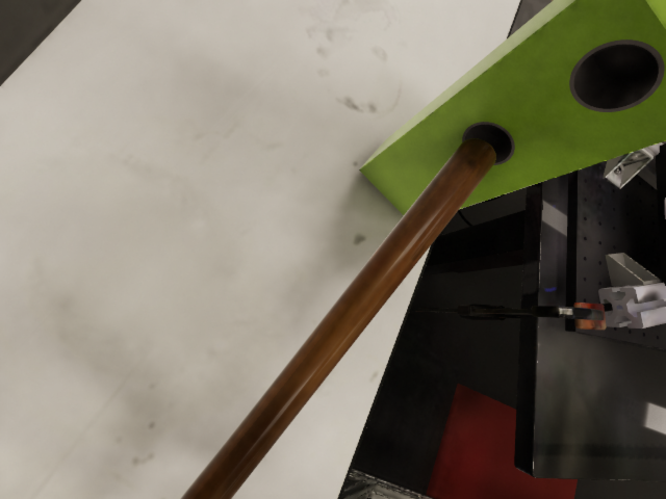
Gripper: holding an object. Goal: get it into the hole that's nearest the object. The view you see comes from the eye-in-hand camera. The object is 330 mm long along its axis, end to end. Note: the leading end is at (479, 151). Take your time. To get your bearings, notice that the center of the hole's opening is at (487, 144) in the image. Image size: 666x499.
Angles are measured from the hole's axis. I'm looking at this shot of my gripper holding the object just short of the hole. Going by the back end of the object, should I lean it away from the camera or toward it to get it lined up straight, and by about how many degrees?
Toward the camera, 3°
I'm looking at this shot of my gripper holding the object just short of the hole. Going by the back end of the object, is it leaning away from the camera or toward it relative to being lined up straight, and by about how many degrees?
Away from the camera, 3°
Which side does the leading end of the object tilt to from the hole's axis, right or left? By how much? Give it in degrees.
right, 2°
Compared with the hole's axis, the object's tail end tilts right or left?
left
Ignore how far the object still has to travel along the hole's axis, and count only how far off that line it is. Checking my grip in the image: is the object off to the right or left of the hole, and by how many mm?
Left, 1 mm
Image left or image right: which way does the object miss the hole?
Image left
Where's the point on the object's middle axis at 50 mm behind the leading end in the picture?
(412, 235)
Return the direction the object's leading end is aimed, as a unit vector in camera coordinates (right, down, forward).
[0.63, -0.73, 0.27]
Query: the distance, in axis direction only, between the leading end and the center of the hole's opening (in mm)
5 mm
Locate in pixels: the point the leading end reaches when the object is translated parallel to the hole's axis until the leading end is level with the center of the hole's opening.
(485, 143)
